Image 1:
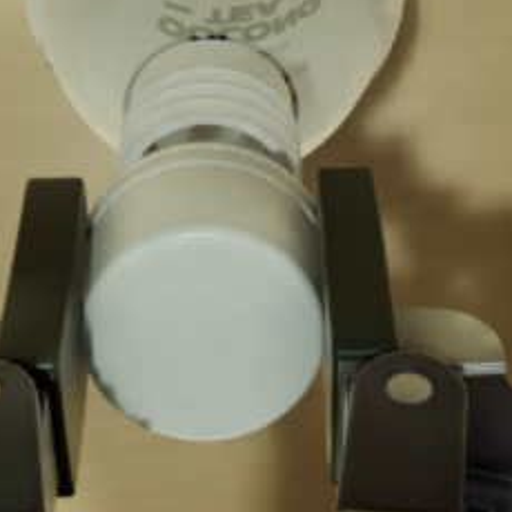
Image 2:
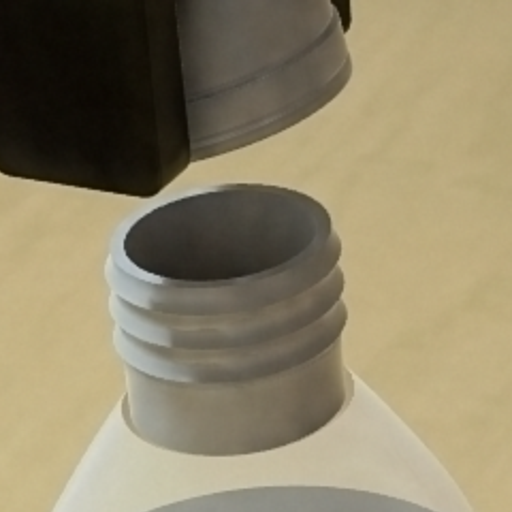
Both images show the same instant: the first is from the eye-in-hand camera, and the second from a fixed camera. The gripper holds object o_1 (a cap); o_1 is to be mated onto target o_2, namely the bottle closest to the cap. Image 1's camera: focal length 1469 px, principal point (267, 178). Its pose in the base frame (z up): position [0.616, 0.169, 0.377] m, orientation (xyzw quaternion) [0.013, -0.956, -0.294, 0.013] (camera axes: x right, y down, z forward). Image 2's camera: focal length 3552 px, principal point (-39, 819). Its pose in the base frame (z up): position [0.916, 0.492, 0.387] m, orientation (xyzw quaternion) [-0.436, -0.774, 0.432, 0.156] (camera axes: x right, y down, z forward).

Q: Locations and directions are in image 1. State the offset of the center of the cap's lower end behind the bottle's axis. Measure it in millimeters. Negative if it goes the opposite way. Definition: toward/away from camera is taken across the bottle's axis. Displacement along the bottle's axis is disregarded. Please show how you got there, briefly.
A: Image 1: leading end at (206, 254), bottle at (208, 189)
Image 2: leading end at (207, 109), bottle at (219, 234)
Let g be the gap along the axis, d the offset away from image 1's camera, and s the offset to the right in image 1
s ≈ 0.0 mm
In image 1 it looks 8.8 mm out along the axis: 0.57 g + 0.82 d = 8.8
In image 2 it looks 13.6 mm out along the axis: 0.89 g - 0.26 d + 0.37 s = 13.6
Solving: g = 15.3 mm, d = 0.1 mm
=> 0.1
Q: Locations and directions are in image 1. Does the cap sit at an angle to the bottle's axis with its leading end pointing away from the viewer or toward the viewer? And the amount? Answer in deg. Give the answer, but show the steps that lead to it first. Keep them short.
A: If it were straight, the cap would be seen about 37° from end-on
It's seen about 26° from end-on
Its tail end leans 37 - 26 = 11° toward the viewer, so its leading end points away from the viewer
=> Away, 11°
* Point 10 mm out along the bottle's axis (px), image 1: (207, 230)
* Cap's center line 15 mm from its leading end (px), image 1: (204, 307)
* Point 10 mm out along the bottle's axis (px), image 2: (211, 153)
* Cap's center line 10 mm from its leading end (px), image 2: (183, 23)
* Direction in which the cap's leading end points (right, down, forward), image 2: [0.29, 0.84, 0.46]
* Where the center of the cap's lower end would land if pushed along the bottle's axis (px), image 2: (220, 234)
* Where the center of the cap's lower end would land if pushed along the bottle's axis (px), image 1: (208, 189)
